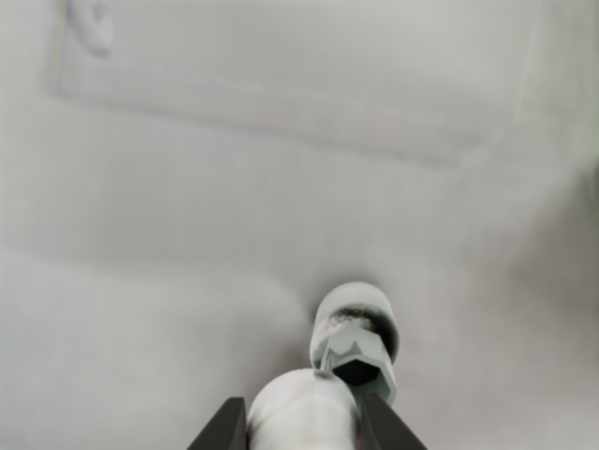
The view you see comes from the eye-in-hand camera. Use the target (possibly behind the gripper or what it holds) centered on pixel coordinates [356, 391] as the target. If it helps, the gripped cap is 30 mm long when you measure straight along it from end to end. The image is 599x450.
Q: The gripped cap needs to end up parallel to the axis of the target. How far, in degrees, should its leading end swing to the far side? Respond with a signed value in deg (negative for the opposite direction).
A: 4.2
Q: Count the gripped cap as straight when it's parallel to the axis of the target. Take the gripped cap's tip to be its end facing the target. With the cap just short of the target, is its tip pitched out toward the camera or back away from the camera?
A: Out toward the camera
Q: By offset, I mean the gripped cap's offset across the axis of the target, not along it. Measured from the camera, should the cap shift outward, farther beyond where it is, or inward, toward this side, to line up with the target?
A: Inward
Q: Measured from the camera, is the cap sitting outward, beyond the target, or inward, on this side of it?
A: Outward
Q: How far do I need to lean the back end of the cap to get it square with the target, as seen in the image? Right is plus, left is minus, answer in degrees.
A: -6.1°
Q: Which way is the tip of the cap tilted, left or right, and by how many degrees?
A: Left, 6.1 degrees
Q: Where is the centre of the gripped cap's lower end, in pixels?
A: (301, 417)
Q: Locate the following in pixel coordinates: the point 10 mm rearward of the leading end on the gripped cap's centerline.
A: (303, 443)
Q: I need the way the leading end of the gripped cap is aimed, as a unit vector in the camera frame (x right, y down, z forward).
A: [-0.02, -0.16, 0.99]
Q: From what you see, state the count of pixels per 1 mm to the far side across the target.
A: 4.4
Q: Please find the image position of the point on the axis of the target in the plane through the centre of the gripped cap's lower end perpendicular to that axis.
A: (357, 416)
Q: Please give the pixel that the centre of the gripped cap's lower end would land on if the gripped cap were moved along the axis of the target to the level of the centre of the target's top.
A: (306, 392)
